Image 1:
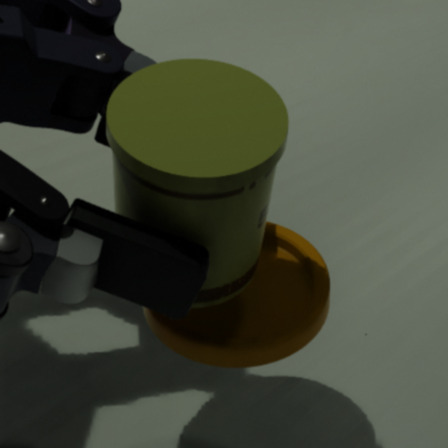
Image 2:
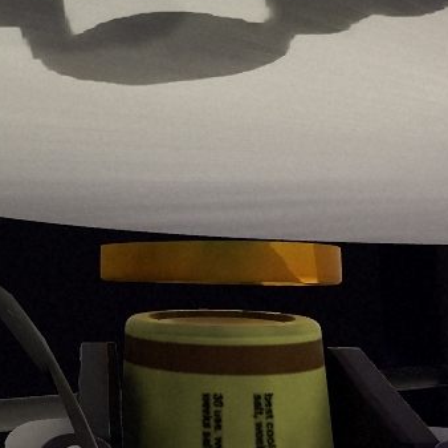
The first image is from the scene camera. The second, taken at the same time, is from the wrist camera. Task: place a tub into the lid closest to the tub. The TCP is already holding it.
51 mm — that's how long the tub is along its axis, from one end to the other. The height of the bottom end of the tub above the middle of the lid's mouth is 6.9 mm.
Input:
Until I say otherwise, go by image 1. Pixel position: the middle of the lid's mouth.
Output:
[236, 280]
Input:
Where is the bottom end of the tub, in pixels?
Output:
[187, 261]
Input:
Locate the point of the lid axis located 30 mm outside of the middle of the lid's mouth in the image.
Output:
[235, 199]
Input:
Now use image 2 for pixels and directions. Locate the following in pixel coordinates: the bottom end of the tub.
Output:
[220, 316]
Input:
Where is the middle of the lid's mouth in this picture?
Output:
[217, 282]
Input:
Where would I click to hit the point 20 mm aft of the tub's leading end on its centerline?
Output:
[223, 422]
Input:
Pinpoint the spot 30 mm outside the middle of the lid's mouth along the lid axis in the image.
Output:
[220, 429]
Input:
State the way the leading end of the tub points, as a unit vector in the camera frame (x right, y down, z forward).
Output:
[0.00, -0.99, 0.14]
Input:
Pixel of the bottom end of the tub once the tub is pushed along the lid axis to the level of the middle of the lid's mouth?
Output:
[219, 281]
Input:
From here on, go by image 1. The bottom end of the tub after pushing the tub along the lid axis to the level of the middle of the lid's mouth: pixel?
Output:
[187, 279]
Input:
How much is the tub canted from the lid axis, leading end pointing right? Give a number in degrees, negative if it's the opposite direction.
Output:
-4
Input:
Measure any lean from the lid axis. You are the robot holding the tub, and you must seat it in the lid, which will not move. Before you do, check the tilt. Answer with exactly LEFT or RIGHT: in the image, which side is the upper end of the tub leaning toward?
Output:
RIGHT
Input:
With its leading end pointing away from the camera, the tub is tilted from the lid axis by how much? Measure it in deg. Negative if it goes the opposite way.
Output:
-1
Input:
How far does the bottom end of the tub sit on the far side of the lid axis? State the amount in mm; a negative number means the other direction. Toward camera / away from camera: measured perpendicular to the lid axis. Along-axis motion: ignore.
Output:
0.9
